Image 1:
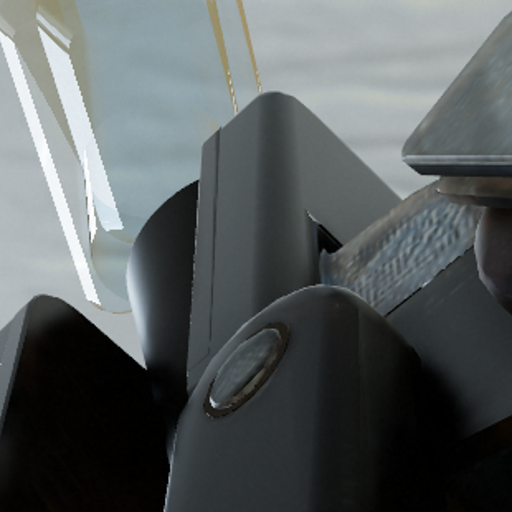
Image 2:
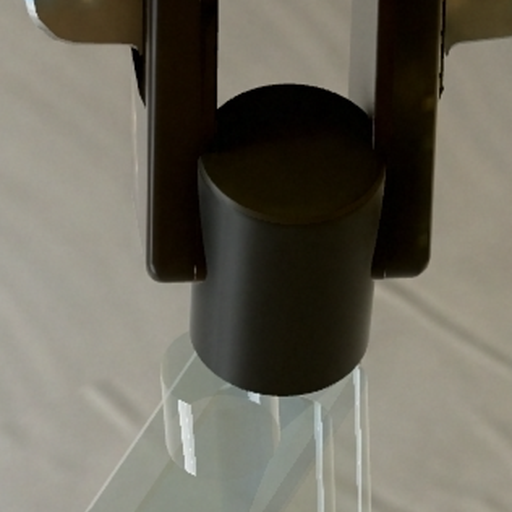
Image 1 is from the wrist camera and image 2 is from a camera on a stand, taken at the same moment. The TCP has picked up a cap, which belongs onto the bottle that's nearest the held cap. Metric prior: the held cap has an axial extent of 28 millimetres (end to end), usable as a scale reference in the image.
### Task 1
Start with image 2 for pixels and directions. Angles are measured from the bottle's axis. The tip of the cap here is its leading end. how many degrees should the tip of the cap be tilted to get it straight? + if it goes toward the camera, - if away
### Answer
+2.3°

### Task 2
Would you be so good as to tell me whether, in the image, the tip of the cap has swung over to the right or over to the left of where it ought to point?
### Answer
It has swung 4.6° over to the left.

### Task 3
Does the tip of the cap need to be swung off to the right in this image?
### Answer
Yes.

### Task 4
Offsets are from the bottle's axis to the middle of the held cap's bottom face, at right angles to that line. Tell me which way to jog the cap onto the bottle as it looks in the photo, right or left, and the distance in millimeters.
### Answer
Left, 7 millimeters

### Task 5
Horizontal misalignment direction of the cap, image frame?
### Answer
right

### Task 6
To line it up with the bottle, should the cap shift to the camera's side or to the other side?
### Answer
the other side
